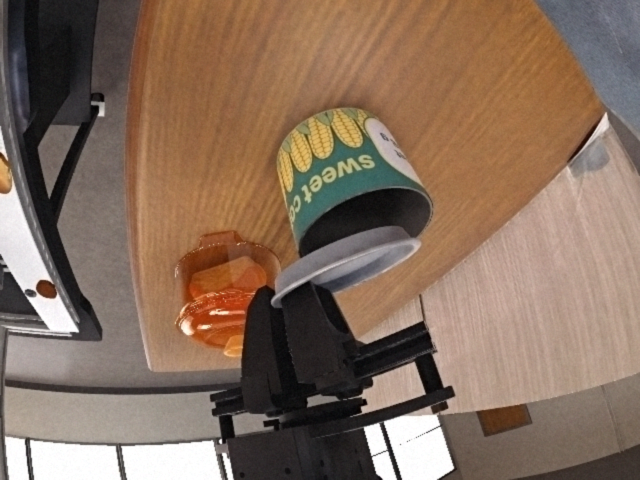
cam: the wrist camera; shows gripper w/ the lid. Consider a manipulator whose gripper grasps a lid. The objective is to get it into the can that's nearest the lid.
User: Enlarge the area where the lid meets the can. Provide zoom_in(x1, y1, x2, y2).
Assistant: zoom_in(190, 70, 520, 400)
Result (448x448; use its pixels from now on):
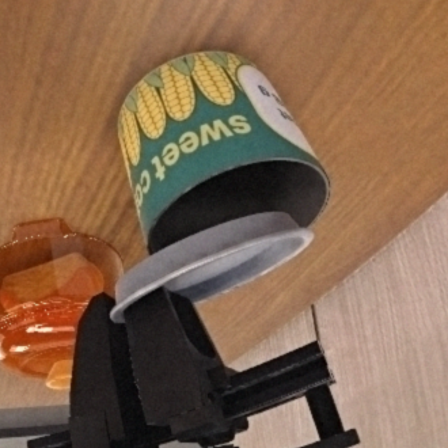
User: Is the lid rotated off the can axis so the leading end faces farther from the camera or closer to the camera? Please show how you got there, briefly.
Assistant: If it were straight, the lid would be seen about 63° from end-on
It's seen about 78° from end-on
Its rear end leans 78 - 63 = 15° farther from the camera, so its leading end points closer to the camera
Answer: closer
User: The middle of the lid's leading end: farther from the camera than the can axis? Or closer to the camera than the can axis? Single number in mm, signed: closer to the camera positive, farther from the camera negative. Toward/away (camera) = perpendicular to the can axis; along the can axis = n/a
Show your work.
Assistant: Leading end at (204, 257), can at (241, 223)
Gap along the axis ≈ 9.7 mm
Pushed straight in, it lands at (196, 232)
Its miss has a component of 7.9 px closer to the camera
Scale that way ≈ 1.55 px/mm
Offset = 7.9 / 1.55 = 5.1 mm
Answer: 5.1
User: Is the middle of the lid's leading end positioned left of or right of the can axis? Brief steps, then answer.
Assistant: Leading end at (204, 257), can at (241, 223)
Gap along the axis ≈ 9.7 mm
Pushed straight in, it lands at (196, 232)
Its miss has a component of 45.8 px left
Scale that way ≈ 3.05 px/mm
Offset = 45.8 / 3.05 = 15.0 mm
Answer: left
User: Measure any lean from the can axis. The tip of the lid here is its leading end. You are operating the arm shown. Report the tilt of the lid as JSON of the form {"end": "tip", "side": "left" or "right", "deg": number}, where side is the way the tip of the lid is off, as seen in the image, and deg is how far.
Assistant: {"end": "tip", "side": "left", "deg": 3}
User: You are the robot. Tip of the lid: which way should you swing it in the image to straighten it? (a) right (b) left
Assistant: a
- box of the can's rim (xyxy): [149, 158, 325, 272]
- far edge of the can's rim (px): (252, 261)
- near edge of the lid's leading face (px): (191, 234)
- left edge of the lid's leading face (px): (119, 294)
